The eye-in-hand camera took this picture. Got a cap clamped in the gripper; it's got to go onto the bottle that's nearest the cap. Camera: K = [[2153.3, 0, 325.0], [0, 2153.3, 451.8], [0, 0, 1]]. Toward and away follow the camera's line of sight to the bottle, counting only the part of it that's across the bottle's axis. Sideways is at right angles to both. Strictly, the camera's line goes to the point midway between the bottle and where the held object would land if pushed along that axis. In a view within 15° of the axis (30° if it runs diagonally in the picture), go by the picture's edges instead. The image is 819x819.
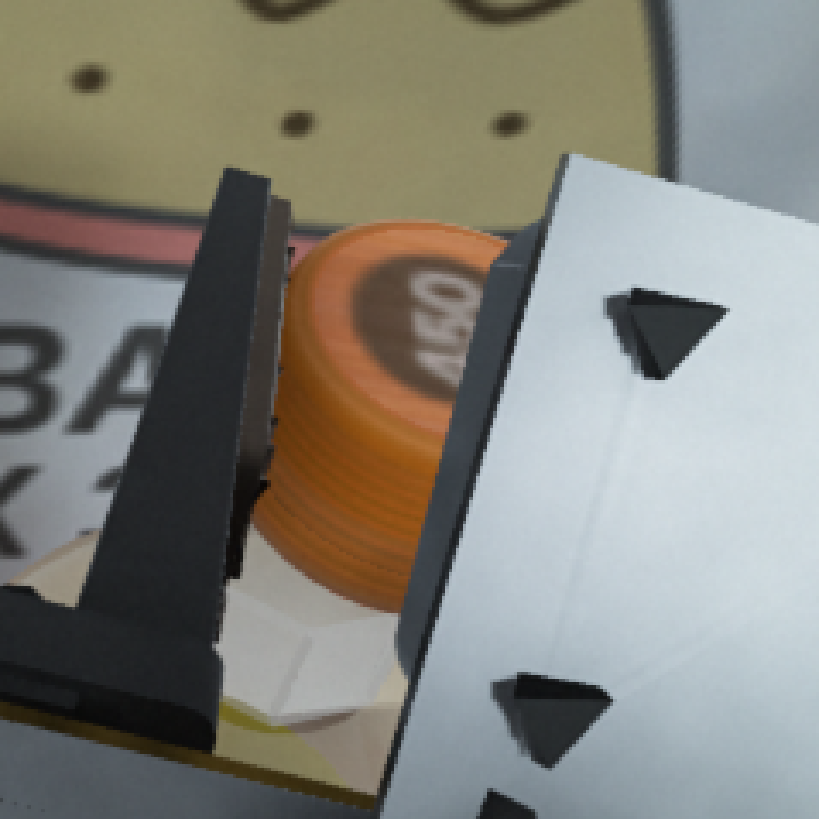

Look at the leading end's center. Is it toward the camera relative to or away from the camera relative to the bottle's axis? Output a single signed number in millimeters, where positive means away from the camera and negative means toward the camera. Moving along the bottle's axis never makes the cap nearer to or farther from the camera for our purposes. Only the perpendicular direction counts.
3

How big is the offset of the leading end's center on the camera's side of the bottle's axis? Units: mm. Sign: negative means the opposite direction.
-3

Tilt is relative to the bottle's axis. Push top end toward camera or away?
toward

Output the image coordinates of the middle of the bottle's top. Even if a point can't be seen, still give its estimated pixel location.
[315, 518]

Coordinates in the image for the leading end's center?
[398, 482]

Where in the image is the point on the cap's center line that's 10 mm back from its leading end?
[431, 405]

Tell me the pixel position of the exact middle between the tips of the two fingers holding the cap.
[429, 369]

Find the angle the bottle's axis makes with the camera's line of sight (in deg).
38.1

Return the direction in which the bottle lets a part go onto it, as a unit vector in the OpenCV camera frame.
[-0.25, 0.59, 0.77]

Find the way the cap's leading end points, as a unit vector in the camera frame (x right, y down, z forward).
[-0.27, 0.67, 0.69]

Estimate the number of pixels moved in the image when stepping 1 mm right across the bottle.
11.0

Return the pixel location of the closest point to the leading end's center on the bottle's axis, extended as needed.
[332, 478]

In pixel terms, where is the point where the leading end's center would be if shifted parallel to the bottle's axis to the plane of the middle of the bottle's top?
[379, 521]
